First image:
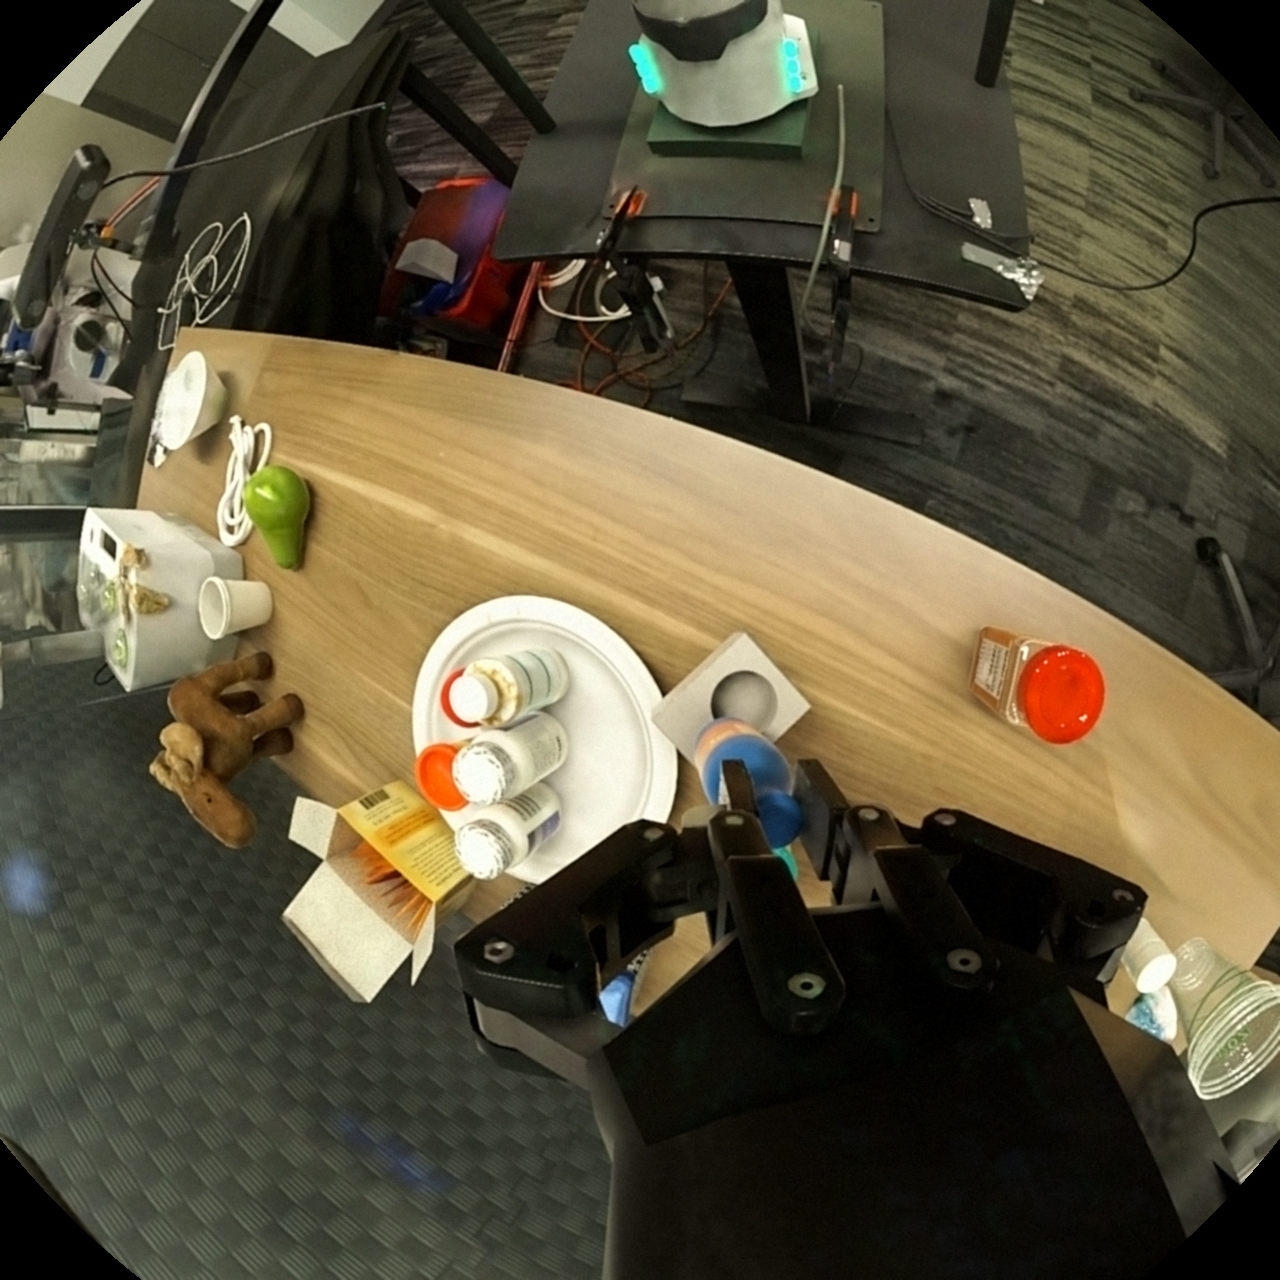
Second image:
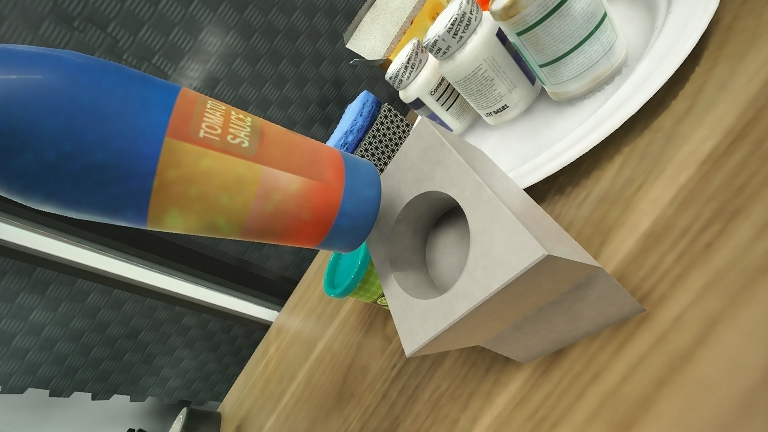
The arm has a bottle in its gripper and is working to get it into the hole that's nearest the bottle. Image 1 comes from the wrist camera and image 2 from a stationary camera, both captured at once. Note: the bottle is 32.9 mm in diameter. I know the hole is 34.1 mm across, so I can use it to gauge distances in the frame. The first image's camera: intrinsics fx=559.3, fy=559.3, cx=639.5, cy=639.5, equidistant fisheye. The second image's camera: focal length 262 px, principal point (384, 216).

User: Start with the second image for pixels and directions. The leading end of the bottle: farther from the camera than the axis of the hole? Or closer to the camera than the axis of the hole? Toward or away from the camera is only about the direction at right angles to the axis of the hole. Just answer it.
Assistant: Farther

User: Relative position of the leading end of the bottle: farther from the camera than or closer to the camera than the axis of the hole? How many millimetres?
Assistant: 21 mm farther

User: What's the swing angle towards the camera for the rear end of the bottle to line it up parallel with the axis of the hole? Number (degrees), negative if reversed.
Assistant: -1

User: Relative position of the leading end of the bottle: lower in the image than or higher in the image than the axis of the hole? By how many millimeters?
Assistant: 7 mm higher

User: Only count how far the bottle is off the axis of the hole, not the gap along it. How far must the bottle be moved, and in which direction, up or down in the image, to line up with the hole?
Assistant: 7 mm down

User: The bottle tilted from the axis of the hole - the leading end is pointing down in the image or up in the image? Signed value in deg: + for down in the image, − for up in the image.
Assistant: 0

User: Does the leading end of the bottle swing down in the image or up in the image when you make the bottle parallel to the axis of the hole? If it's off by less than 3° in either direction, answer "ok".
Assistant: ok
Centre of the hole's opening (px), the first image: (744, 704)
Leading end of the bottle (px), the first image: (728, 750)
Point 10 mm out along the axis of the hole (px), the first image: (747, 707)
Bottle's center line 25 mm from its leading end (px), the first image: (735, 762)
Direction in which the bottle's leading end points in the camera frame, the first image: [0.03, 0.00, 1.00]
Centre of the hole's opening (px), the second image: (423, 243)
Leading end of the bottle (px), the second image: (354, 206)
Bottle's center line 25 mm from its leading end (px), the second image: (281, 188)
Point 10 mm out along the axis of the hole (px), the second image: (399, 238)
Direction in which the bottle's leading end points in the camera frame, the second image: [0.77, 0.19, 0.60]
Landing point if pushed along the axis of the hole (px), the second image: (387, 214)
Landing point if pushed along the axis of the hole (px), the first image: (724, 744)
